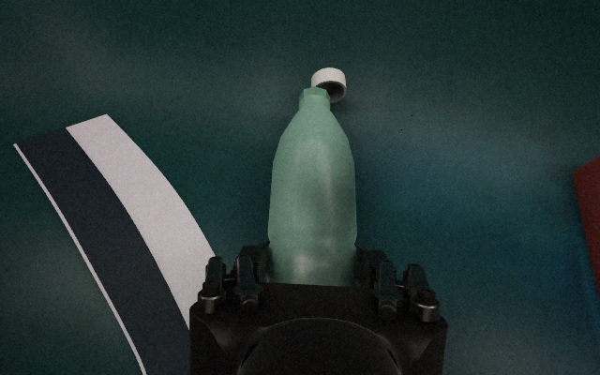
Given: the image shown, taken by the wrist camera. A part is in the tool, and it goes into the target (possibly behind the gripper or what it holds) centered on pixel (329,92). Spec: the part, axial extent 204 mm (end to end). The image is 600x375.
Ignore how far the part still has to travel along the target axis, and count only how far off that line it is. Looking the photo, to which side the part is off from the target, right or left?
Left

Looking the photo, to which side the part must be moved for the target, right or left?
Right

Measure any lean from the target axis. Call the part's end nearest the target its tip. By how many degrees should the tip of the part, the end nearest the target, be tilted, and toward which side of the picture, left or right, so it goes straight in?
3° to the left

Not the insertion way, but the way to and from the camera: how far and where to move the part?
16.2 mm farther from the camera
